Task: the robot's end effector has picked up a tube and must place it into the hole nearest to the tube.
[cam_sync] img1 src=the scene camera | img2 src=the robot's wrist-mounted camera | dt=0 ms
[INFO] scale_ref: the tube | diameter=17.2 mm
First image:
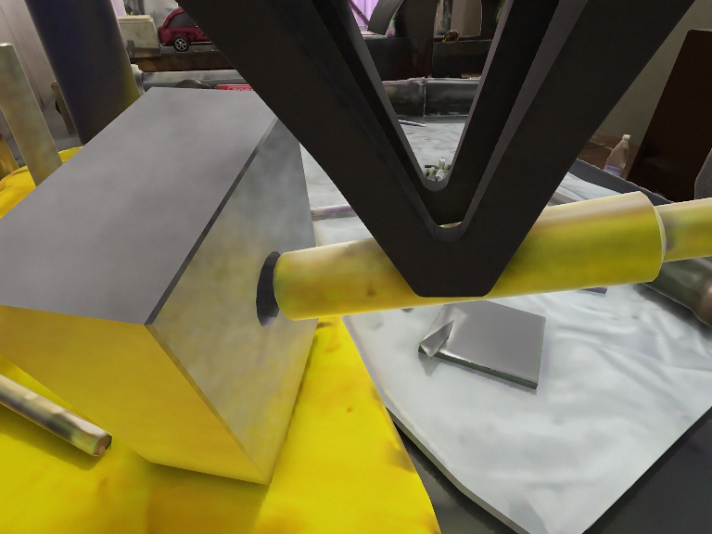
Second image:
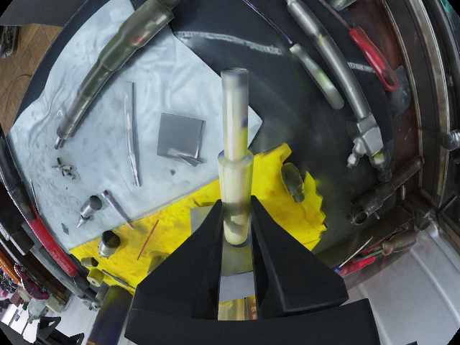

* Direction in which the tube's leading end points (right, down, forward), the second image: [0.02, 0.73, 0.69]
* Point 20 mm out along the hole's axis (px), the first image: [350, 298]
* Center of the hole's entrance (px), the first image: [271, 289]

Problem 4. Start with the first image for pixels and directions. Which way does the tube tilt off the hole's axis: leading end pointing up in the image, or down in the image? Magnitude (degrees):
13 deg down
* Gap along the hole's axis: 4.0 mm
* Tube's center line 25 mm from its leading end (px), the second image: [236, 217]
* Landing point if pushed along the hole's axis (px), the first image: [274, 284]
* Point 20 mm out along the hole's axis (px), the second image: [238, 219]
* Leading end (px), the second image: [236, 235]
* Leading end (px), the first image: [289, 286]
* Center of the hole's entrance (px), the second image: [238, 238]

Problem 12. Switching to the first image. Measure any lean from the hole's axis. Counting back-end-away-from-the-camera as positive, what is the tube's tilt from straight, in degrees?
-12 degrees

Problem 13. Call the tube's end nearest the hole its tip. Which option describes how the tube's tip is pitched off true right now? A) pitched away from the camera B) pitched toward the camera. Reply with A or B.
A
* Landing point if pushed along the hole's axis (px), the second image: [236, 238]

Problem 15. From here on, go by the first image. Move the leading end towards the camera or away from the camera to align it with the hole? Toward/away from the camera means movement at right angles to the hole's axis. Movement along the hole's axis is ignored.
Towards

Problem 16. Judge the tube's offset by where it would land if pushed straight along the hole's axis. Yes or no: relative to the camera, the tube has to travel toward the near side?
Yes
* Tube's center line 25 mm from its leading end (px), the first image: [384, 273]
